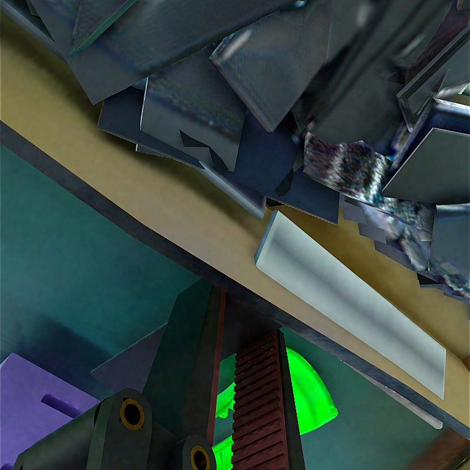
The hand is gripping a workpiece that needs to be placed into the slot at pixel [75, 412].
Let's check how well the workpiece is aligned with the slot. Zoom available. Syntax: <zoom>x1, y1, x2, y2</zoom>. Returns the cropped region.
<zoom>0, 180, 290, 470</zoom>
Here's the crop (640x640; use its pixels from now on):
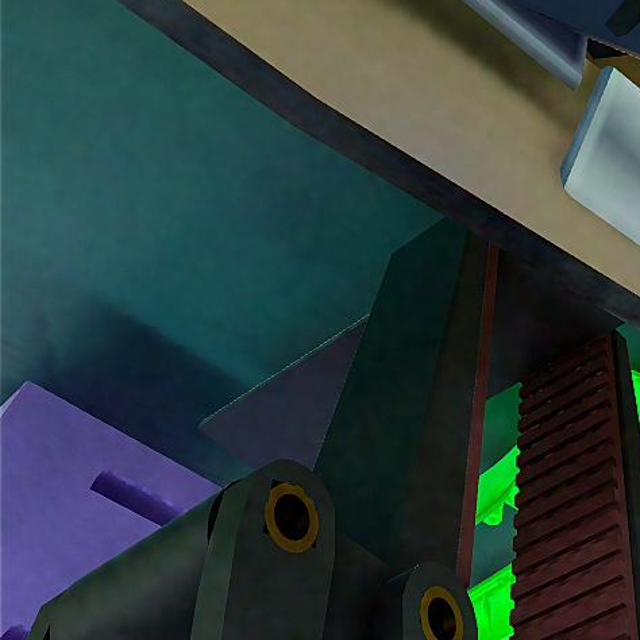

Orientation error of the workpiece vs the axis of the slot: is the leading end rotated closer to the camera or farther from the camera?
closer

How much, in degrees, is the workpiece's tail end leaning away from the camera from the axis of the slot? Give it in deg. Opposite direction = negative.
13

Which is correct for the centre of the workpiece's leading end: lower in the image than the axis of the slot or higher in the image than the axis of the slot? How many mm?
0.4 mm higher

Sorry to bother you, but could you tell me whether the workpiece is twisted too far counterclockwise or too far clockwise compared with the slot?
Clockwise

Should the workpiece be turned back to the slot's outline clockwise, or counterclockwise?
counterclockwise

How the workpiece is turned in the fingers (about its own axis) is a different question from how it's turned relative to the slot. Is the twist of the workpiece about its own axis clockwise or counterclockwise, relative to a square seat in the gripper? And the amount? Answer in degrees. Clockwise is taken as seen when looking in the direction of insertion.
1 degree clockwise

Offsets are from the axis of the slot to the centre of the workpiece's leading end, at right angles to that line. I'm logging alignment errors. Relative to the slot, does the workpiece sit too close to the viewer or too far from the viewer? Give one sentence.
It sits too far from the viewer.
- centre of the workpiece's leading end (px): (252, 461)
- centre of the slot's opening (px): (166, 514)
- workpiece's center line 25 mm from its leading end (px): (330, 415)
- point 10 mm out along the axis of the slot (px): (188, 501)
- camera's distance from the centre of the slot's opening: 20.6 cm
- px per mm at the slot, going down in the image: 4.9
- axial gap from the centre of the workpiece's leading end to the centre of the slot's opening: 4.5 mm
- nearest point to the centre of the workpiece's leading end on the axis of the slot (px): (176, 508)
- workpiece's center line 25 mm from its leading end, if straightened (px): (311, 426)
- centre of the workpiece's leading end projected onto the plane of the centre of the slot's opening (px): (243, 467)
